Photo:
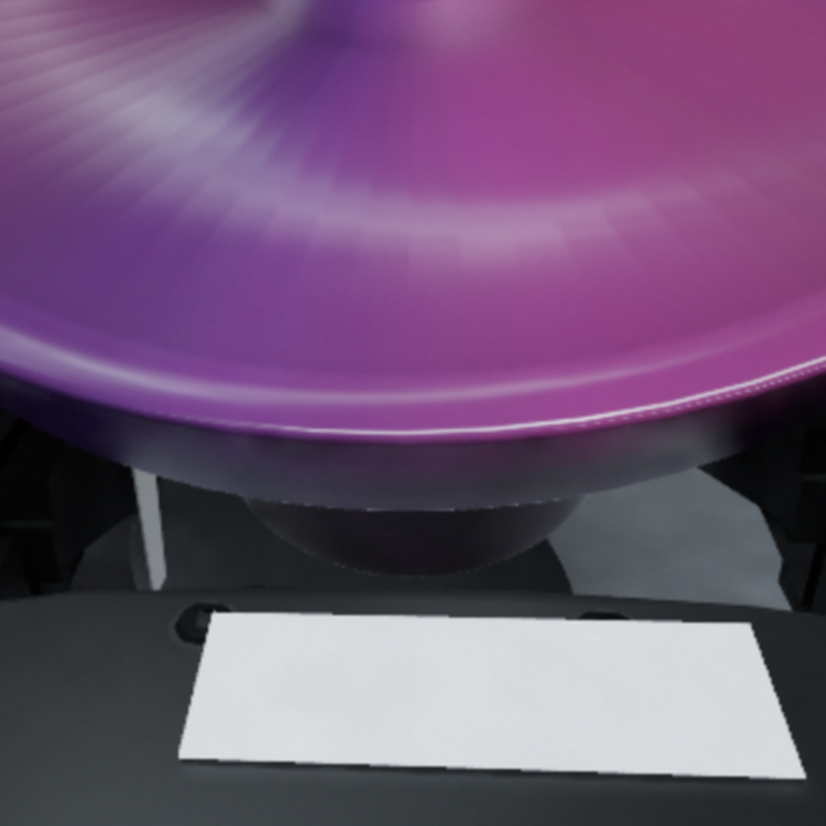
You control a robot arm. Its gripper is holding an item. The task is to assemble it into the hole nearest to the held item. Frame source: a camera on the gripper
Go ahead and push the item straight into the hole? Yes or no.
No. Tilt the item's rear end 12 degrees right and 18 degrees away from the camera, pivoting on its lower end. Then slide it straight in.
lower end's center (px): [412, 411]
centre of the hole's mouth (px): [358, 561]
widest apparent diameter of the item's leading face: 395 px
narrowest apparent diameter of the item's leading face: 304 px
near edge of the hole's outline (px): [301, 734]
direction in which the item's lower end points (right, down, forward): [0.07, 0.61, 0.79]
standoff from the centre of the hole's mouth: 19 mm
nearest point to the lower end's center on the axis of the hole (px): [407, 413]
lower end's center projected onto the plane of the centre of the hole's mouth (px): [363, 559]
